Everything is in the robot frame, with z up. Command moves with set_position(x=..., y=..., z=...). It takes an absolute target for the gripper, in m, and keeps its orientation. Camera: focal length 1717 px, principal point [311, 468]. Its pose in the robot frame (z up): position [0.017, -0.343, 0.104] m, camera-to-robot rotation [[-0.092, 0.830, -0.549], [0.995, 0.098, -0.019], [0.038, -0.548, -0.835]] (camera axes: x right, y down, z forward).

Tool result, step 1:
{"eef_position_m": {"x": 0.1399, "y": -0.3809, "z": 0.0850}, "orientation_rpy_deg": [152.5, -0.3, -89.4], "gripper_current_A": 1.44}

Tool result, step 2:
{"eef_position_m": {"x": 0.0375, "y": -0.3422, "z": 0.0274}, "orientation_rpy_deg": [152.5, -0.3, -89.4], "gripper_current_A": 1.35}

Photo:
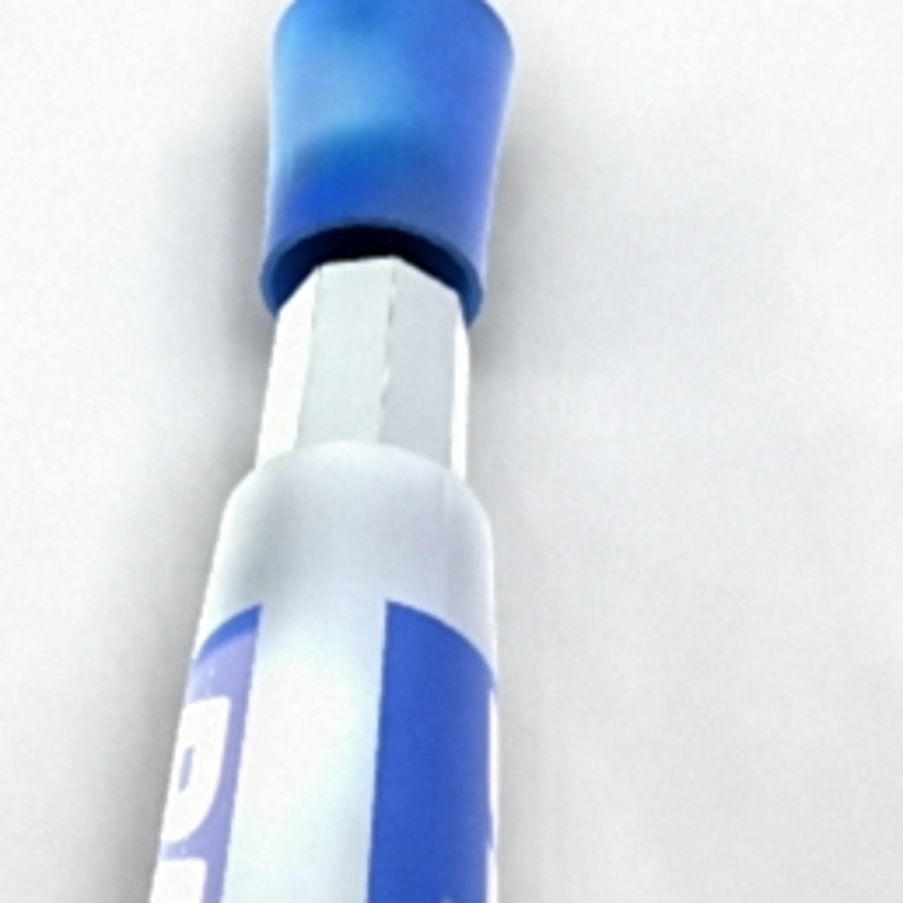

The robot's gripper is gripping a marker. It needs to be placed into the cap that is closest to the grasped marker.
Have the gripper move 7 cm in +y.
set_position(x=0.0375, y=-0.2722, z=0.0274)
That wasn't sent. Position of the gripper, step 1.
{"x": 0.1399, "y": -0.3809, "z": 0.0850}
